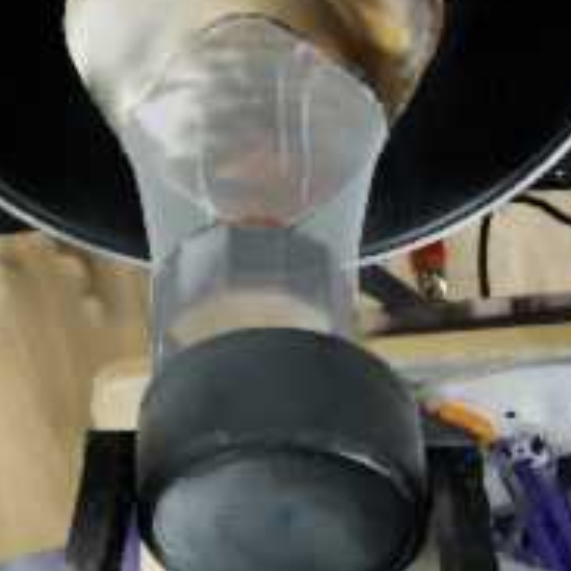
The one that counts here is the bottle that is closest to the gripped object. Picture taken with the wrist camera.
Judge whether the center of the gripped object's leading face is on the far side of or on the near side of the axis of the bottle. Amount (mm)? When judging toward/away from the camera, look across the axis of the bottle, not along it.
Near side, 20.1 mm

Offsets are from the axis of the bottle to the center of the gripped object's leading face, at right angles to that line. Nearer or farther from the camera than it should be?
nearer
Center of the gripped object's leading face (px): (279, 423)
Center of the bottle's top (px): (252, 364)
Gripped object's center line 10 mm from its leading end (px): (280, 478)
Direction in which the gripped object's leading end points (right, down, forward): [-0.01, -0.76, 0.64]
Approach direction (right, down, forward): [-0.01, -0.76, 0.65]
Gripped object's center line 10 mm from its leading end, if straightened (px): (280, 477)
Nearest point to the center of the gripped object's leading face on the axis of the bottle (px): (254, 515)
